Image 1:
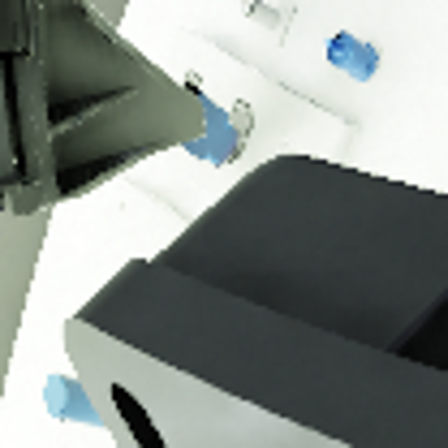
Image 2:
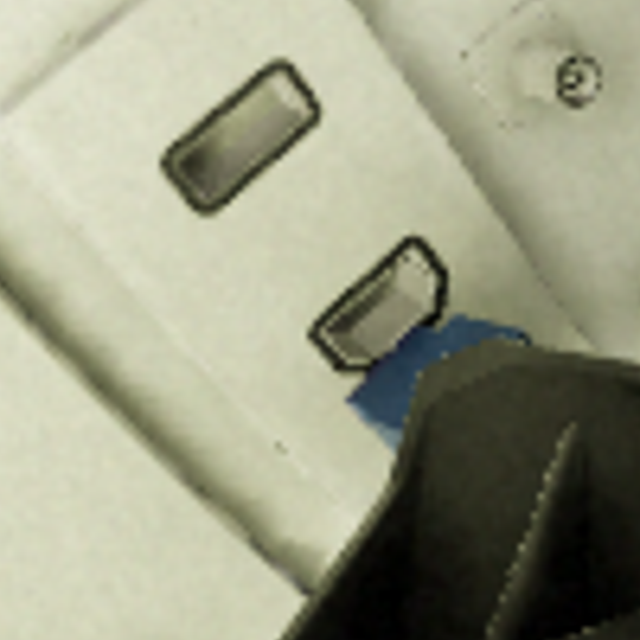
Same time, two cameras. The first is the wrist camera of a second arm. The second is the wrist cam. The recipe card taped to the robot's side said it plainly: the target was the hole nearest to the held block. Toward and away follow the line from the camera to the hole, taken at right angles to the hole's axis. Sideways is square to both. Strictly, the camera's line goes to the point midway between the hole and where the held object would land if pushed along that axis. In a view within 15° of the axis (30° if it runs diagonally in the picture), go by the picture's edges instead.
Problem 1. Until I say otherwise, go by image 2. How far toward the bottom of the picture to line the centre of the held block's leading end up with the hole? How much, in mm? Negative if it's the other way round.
-7
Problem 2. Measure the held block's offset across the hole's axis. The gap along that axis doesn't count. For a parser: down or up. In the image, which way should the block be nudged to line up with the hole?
up
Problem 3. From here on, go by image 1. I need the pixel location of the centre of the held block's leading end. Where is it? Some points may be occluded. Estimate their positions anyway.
(226, 148)
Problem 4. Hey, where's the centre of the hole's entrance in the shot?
(236, 132)
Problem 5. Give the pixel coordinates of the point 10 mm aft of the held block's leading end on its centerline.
(209, 133)
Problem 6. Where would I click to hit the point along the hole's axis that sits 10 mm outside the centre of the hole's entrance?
(218, 124)
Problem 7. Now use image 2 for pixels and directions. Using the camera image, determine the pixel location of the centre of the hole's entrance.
(385, 313)
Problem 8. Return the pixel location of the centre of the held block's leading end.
(393, 379)
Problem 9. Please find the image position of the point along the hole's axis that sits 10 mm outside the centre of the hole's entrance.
(414, 334)
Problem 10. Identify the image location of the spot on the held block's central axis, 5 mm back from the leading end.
(411, 385)
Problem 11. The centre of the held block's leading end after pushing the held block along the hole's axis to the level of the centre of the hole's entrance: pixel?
(374, 363)
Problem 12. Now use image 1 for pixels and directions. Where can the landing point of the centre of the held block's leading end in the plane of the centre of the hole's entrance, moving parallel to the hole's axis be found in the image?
(238, 154)
